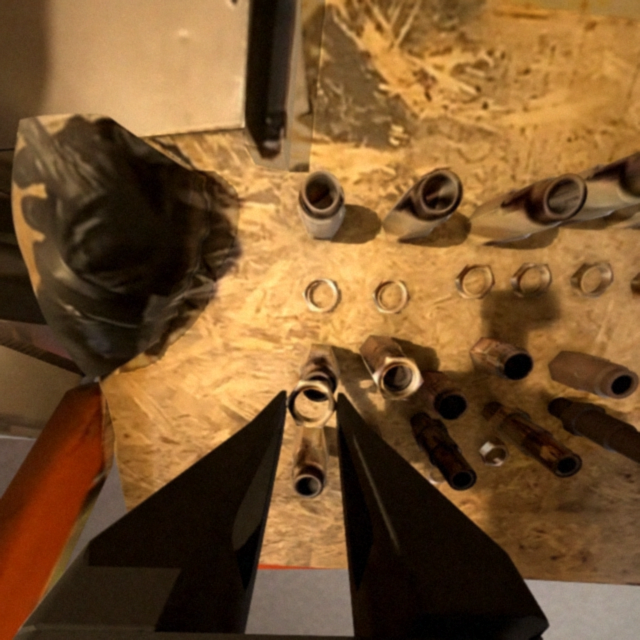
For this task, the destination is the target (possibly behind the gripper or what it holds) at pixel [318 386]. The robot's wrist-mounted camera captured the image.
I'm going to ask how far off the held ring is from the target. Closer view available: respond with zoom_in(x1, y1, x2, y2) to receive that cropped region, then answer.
zoom_in(270, 370, 370, 470)
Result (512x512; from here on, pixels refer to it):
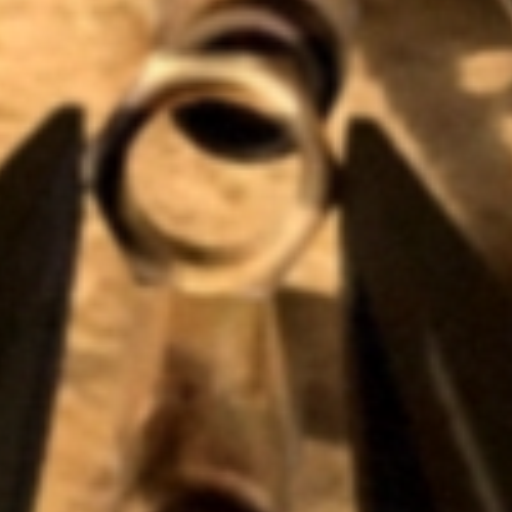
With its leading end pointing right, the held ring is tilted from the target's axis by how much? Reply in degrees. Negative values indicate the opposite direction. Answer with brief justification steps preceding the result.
Leading end at (214, 163)
10 mm back along its center line: (211, 216)
If it were straight, that would be at (209, 225)
The difference has a component of 1.4 px right
At about 9.99 px/mm, that's 1.4 / 9.99 = 0.1 mm
Its back end leans asin(0.1 / 10) = 1° that way, so its leading end points left
So: -1
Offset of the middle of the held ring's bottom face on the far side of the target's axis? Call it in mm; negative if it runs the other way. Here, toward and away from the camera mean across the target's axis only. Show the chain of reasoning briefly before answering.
Leading end at (214, 163), target at (250, 84)
Gap along the axis ≈ 8.8 mm
Pushed straight on, it lands at (218, 118)
Its miss has a component of 36.2 px away from the camera
Scale that way ≈ 7.69 px/mm
Offset = 36.2 / 7.69 = 4.7 mm
So: 4.7
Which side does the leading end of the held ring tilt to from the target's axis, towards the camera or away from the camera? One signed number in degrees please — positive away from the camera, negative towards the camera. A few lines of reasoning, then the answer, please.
If it were straight, the held ring would be seen about 34° from end-on
It's seen about 29° from end-on
Its back end leans 34 - 29 = 5° towards the camera, so its leading end points away from the camera
So: 5
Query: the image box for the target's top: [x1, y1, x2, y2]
[160, 1, 338, 164]
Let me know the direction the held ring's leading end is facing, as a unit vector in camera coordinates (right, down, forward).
[-0.01, -0.09, 1.00]
